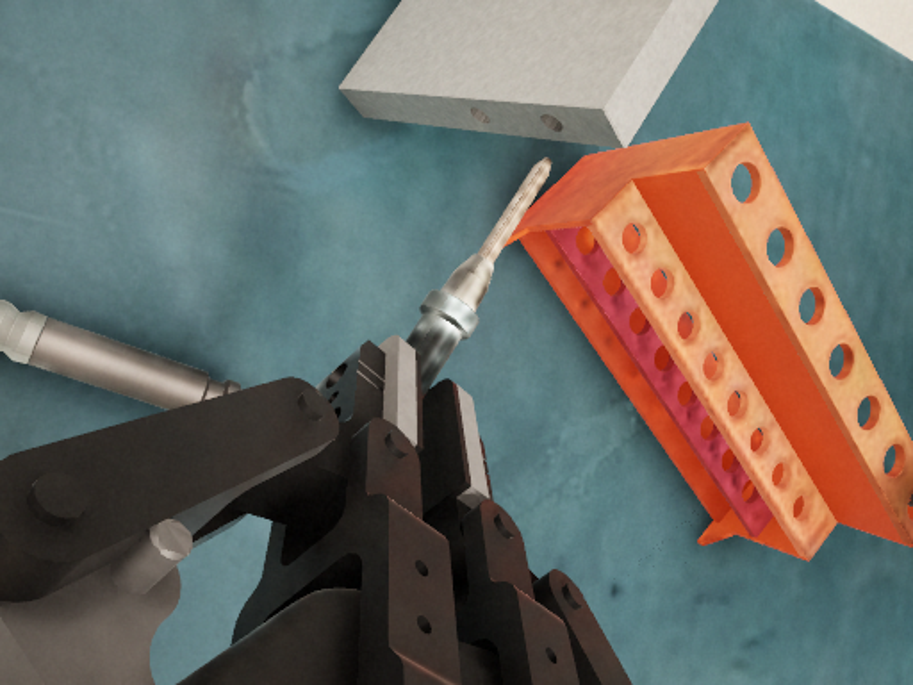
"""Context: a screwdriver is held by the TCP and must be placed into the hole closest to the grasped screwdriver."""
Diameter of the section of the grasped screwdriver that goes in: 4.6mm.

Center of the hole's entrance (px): (551,123)
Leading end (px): (547,160)
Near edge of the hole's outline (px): (555,117)
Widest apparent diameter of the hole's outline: 25 px
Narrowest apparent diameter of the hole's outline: 12 px
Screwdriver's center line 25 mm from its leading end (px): (500,234)
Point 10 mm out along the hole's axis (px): (532,152)
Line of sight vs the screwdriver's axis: 58°
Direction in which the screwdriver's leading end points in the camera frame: [0.51, -0.81, 0.30]
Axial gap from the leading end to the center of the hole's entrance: 9 mm
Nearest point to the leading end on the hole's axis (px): (533,151)
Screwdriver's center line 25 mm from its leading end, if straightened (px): (497,237)

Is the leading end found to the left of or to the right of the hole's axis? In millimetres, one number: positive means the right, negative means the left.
4

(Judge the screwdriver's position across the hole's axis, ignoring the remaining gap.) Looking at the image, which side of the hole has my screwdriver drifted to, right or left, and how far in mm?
Right, 4 mm

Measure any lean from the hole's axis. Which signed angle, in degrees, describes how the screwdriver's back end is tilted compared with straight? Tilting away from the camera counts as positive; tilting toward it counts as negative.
-7°

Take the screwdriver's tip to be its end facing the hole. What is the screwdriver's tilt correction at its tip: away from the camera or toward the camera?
The tip needs 7° toward the camera.
